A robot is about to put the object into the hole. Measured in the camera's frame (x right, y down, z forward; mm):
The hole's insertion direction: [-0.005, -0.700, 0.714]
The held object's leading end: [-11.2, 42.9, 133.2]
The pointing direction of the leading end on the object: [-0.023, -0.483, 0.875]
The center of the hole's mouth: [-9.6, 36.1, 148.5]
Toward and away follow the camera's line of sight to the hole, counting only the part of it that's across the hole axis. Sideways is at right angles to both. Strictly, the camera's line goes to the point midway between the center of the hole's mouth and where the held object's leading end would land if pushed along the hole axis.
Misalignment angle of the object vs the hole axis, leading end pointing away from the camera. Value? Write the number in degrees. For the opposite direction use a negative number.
16

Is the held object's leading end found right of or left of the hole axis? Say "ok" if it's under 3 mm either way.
ok

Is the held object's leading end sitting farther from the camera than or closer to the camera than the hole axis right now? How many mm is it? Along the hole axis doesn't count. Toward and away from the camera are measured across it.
5.7 mm closer
